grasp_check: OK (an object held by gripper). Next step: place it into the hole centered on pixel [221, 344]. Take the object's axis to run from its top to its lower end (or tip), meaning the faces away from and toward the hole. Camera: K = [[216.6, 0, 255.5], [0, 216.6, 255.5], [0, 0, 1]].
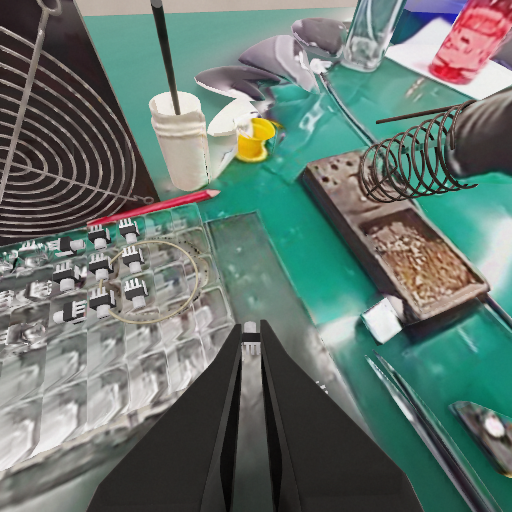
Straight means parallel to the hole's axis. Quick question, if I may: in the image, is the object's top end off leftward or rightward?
It is off 11.0° rightward.

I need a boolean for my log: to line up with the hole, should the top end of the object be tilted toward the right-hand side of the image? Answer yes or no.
no

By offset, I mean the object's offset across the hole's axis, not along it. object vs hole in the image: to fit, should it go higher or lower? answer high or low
low

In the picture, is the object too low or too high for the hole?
It's too high in the picture.

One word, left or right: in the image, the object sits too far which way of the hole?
right

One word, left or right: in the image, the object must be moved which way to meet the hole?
left
